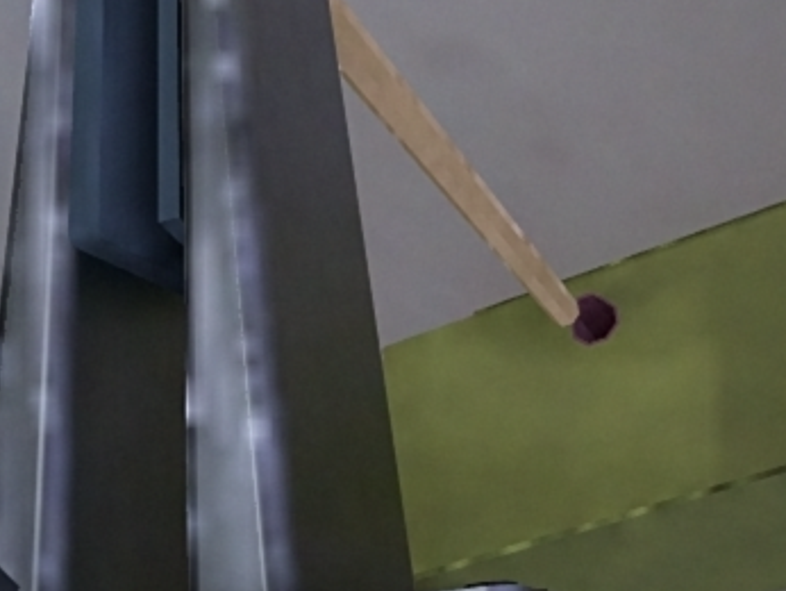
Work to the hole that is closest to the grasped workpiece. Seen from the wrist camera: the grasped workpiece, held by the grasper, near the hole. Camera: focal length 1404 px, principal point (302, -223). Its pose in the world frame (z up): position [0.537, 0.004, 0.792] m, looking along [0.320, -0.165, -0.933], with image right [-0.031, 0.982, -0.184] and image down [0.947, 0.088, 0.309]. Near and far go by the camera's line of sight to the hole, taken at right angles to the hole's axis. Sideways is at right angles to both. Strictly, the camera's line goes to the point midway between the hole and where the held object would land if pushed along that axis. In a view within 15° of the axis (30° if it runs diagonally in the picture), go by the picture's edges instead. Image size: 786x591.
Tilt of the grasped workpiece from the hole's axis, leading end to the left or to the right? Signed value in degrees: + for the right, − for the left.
0
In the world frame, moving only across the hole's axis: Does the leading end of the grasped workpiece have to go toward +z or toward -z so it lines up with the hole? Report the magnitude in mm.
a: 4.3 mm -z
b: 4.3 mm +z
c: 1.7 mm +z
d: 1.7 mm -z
d
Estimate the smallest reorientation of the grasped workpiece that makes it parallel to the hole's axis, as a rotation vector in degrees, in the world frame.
[5, -6, 4]
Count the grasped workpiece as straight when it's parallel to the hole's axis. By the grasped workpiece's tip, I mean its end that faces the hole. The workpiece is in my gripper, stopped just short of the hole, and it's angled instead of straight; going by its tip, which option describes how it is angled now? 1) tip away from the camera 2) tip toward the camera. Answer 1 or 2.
1
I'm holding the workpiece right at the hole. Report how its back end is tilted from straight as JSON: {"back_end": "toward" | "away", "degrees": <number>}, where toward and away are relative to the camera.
{"back_end": "toward", "degrees": 9}
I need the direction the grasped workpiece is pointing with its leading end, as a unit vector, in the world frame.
[0.80, 0.43, -0.42]
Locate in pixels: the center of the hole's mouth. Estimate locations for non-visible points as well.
(594, 317)
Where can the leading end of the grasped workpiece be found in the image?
(564, 308)
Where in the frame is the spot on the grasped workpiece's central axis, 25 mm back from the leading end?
(500, 230)
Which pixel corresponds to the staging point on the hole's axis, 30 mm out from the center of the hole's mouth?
(503, 204)
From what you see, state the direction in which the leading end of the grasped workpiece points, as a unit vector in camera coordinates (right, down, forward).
[0.47, 0.67, 0.58]
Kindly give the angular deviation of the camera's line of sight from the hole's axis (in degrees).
40
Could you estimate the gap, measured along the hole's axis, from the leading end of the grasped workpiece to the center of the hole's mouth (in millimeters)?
6.4
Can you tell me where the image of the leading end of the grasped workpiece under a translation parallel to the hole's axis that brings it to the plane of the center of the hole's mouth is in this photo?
(583, 331)
